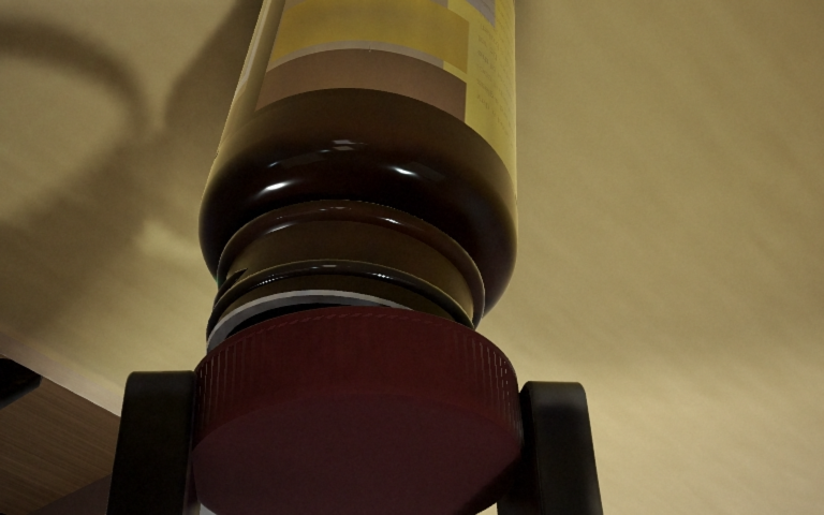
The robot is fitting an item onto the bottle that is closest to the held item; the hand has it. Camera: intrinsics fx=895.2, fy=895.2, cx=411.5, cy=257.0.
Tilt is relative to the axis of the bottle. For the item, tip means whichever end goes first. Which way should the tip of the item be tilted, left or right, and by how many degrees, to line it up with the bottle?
Right, 7 degrees
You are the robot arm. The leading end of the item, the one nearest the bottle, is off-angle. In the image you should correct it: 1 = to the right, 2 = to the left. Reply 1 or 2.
1
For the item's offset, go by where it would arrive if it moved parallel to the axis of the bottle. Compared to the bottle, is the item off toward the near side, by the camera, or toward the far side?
Toward the near side, 2.1 mm.
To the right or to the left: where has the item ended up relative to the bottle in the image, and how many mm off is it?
To the right, 2.3 mm
